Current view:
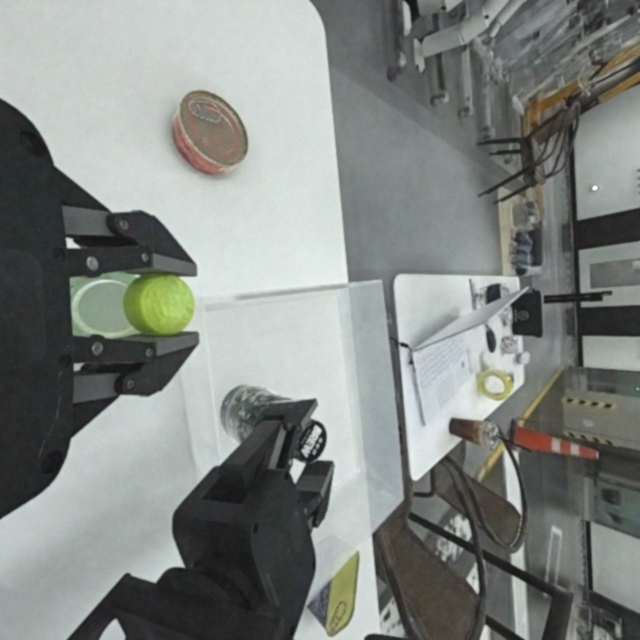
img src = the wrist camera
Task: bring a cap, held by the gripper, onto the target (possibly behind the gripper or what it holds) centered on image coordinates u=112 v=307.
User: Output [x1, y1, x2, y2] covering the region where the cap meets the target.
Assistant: [30, 180, 220, 370]
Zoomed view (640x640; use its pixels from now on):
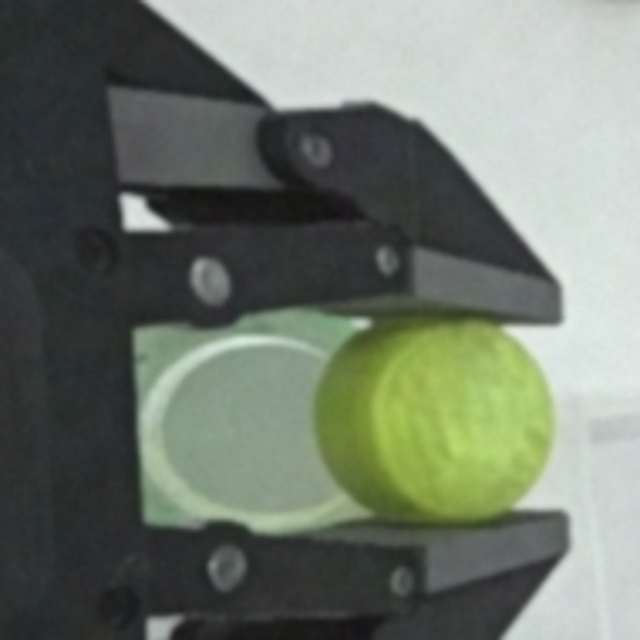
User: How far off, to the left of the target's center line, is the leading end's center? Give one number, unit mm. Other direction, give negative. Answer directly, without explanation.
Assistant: -15.5
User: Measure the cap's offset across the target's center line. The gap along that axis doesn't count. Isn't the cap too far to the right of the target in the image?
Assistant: Yes
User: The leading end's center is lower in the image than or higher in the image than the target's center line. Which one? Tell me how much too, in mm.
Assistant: 1.0 mm higher
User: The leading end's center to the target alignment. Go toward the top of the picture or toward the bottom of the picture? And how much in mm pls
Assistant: 1.0 mm down
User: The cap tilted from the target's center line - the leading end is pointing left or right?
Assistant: Left
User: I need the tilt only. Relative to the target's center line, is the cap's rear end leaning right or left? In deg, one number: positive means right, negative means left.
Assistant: 21
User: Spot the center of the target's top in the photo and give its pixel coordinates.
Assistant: (276, 428)
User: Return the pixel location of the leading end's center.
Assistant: (421, 420)
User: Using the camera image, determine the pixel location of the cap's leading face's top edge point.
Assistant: (425, 316)
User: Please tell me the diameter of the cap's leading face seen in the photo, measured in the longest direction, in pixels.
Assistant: 211
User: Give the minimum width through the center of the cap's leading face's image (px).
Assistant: 200
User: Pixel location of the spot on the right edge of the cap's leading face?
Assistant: (513, 426)
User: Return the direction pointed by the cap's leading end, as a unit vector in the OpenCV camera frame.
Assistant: [-0.89, -0.01, 0.45]
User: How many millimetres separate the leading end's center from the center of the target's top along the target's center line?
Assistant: Hard to tell from nearly end-on: probably 13 to 32 mm. A side view would settle it.
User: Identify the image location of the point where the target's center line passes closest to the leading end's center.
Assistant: (295, 421)
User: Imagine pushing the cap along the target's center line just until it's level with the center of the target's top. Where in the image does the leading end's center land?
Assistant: (393, 427)
